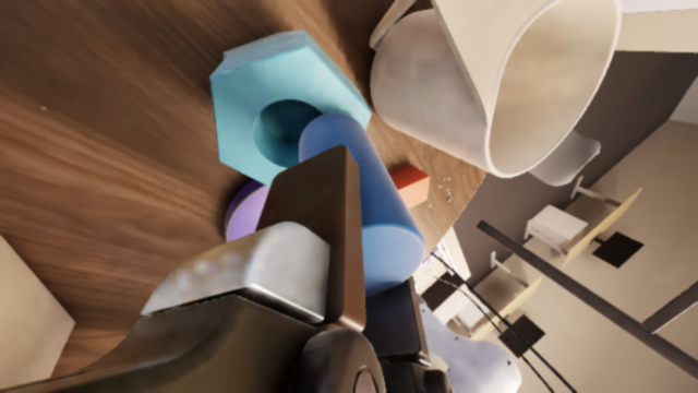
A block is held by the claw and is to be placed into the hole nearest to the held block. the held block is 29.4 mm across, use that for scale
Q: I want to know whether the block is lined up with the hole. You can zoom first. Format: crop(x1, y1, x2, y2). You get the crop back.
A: crop(160, 0, 470, 310)
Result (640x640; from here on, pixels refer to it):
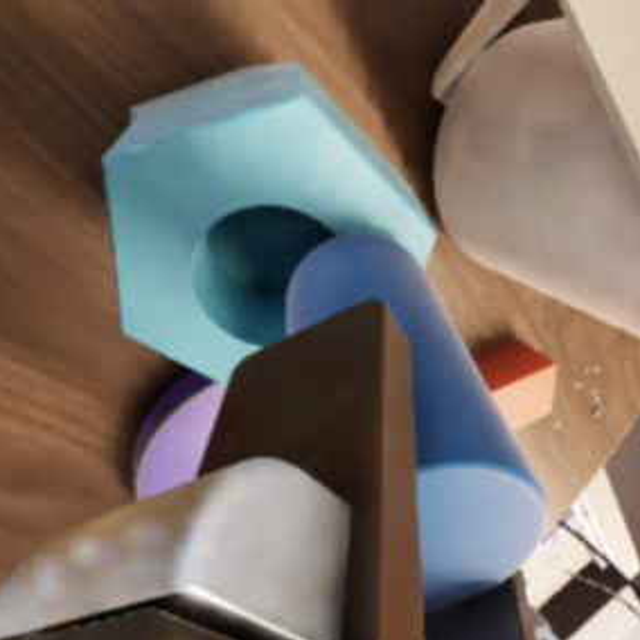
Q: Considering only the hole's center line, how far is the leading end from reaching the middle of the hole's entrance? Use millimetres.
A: 3.6 mm
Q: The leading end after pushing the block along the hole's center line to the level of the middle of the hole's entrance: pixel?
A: (357, 293)
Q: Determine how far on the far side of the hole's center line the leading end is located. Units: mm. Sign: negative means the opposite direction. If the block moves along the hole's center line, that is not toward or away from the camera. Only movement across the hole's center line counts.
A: 3.4
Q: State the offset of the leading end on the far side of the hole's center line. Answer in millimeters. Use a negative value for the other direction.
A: 3.4
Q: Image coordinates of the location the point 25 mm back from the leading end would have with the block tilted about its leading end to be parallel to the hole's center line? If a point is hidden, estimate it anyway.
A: (376, 381)
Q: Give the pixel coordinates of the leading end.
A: (359, 302)
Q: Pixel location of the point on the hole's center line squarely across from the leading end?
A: (276, 294)
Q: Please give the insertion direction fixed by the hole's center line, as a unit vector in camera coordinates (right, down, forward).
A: [-0.17, -0.69, 0.70]
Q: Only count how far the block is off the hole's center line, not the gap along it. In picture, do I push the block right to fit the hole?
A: No
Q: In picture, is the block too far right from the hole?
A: Yes
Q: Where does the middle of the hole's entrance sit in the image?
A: (276, 285)
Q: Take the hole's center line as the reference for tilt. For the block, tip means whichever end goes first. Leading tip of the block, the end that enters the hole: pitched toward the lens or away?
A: Away
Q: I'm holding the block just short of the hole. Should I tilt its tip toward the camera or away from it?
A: Toward the camera.
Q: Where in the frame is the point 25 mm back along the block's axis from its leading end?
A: (378, 374)
